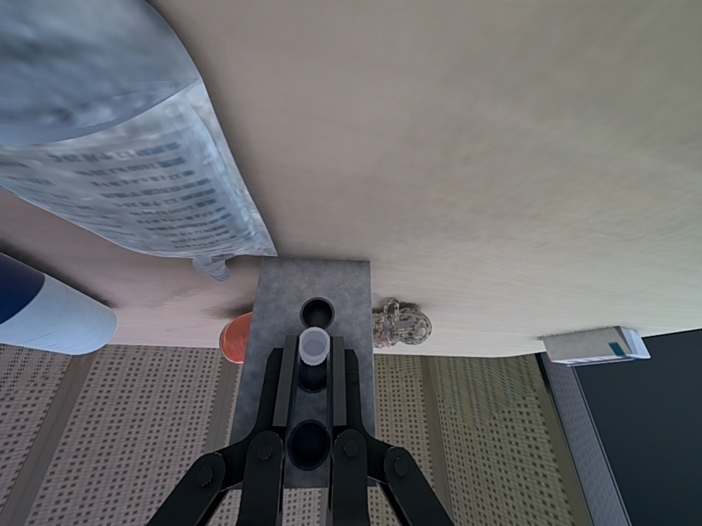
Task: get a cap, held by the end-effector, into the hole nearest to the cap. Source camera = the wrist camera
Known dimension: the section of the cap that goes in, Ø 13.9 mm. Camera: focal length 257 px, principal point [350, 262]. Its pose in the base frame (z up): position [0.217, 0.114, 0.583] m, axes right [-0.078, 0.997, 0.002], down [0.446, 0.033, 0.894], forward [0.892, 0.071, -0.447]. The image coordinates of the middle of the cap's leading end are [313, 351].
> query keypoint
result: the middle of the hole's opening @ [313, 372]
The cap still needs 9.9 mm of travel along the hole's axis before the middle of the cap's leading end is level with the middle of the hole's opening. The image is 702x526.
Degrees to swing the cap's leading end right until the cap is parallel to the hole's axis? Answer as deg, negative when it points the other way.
3

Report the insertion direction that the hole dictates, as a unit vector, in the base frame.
[1.00, 0.00, 0.00]

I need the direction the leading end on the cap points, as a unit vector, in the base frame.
[0.99, -0.06, 0.10]

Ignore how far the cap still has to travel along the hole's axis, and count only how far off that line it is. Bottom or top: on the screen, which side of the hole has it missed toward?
top

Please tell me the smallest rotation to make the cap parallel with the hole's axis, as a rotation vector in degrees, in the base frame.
[0, 5, 3]

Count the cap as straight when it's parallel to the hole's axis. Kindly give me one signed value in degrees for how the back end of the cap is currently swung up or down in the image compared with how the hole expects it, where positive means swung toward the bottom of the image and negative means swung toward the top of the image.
-6°

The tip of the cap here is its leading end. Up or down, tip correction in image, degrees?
Up 6°
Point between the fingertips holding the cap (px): [313, 356]
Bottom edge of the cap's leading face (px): [312, 366]
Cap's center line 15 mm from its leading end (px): [314, 344]
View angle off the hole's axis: 5°
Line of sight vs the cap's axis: 13°
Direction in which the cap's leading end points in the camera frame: [-0.14, 0.53, 0.84]
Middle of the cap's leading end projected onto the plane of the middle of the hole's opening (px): [314, 354]
